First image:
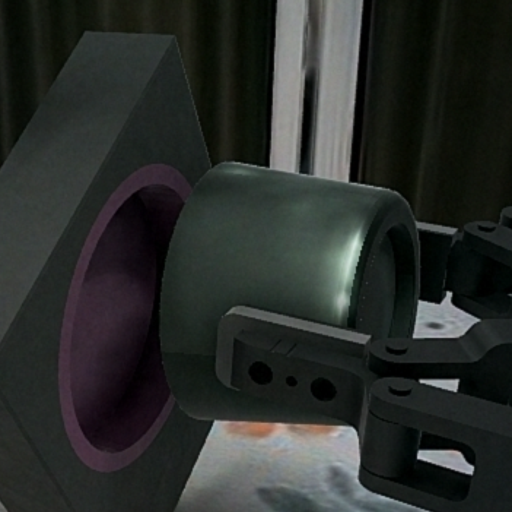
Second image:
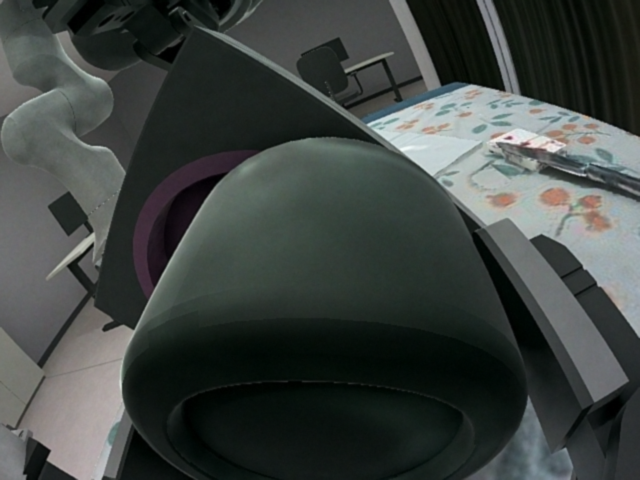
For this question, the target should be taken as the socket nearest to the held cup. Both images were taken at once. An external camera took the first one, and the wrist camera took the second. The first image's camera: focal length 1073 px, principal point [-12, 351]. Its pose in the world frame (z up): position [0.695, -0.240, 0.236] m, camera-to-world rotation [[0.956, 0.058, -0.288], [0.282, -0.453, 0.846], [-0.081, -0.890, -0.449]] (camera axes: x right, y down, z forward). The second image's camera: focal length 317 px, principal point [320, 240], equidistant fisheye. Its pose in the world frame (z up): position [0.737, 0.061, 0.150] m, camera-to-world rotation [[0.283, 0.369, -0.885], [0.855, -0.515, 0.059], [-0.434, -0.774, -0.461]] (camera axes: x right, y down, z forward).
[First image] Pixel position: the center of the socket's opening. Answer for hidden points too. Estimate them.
[139, 320]
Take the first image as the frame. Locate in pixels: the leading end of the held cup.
[219, 292]
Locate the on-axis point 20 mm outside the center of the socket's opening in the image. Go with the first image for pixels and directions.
[203, 333]
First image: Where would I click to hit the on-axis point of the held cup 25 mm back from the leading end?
[300, 301]
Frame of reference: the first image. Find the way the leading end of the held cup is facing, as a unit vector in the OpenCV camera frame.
[-0.80, -0.13, 0.58]
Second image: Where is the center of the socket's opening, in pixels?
[257, 287]
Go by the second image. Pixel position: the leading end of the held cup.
[328, 285]
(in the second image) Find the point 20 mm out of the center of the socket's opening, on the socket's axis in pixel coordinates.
[247, 332]
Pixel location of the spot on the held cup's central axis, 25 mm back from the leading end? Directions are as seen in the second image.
[325, 355]
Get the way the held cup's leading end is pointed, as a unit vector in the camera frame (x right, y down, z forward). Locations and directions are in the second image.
[0.05, -0.46, 0.89]
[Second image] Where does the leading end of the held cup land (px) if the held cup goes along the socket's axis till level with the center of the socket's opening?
[327, 257]
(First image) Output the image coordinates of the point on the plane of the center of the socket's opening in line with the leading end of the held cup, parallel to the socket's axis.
[178, 285]
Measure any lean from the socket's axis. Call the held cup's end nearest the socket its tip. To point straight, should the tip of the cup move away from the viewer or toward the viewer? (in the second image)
toward
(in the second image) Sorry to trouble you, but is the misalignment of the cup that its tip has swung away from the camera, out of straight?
Yes
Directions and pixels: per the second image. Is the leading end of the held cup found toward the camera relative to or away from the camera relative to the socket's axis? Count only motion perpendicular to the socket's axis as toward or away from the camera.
toward
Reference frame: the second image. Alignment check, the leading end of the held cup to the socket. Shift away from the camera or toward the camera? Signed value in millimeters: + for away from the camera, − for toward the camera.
15.3
